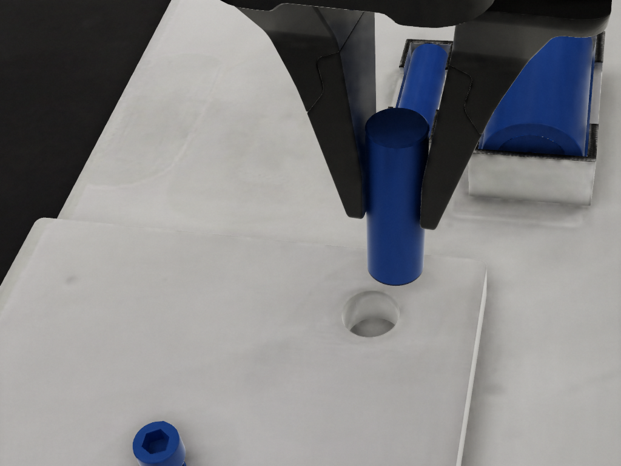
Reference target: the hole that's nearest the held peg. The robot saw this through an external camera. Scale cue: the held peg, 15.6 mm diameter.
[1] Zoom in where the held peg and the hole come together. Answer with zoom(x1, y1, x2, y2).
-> zoom(280, 140, 550, 410)
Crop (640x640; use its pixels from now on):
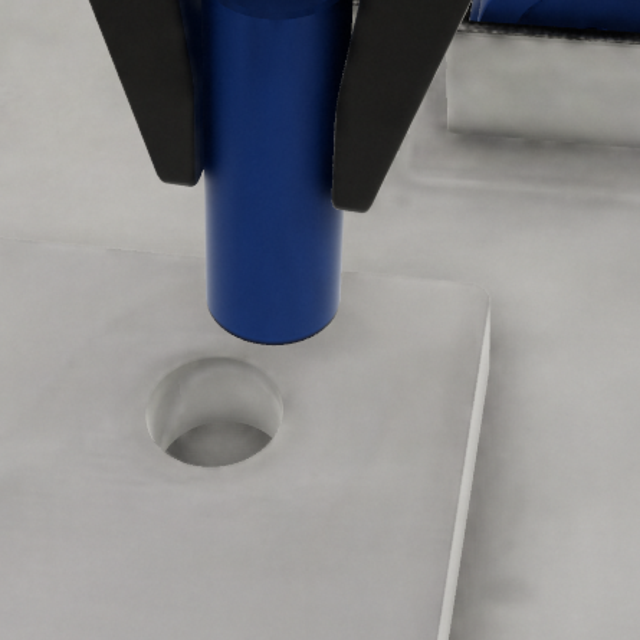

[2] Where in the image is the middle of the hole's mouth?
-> (213, 410)

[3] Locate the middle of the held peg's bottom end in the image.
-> (272, 298)

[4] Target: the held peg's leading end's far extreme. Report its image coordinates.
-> (266, 251)

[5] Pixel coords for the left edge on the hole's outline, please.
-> (145, 417)

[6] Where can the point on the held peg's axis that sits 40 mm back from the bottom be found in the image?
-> (276, 34)

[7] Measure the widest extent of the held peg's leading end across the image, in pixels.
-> 134 px

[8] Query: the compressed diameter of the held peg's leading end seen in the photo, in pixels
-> 96 px

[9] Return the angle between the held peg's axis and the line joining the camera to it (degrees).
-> 44°

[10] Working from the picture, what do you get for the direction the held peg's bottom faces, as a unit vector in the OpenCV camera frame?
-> [0.05, 0.71, 0.70]

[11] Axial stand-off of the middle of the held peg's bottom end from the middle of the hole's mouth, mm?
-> 21.2 mm

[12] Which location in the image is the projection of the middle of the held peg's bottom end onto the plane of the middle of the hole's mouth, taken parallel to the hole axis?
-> (283, 408)

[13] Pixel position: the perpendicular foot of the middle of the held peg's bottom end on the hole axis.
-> (199, 301)

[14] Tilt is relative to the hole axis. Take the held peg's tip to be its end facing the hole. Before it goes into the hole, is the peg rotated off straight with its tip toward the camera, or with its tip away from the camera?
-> It's rotated with its tip toward the camera.

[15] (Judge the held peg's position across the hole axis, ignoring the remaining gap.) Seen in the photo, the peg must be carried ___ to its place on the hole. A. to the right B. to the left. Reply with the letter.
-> B

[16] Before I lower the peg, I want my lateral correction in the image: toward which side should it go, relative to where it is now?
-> The left.

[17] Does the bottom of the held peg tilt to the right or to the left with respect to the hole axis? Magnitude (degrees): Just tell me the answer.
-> Left, 4°

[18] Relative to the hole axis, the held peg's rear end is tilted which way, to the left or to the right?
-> Right

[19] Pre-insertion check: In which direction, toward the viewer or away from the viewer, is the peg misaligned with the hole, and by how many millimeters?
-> Toward the viewer, 0.9 mm

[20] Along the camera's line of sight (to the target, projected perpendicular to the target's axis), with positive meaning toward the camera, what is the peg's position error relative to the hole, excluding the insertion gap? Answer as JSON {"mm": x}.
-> {"mm": 0.9}
